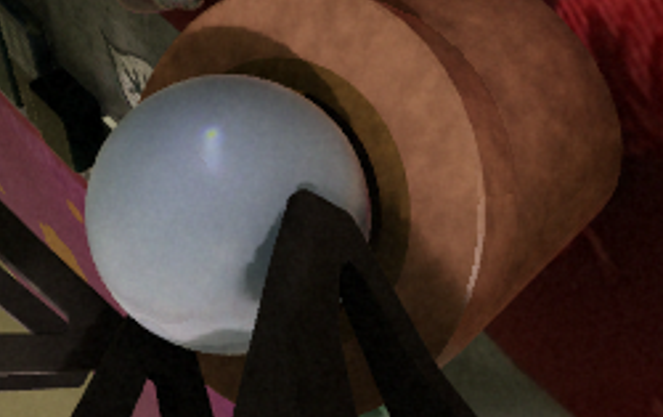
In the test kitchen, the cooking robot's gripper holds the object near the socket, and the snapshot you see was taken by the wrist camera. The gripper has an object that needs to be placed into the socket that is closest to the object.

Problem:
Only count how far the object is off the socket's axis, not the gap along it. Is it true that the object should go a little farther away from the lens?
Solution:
Yes
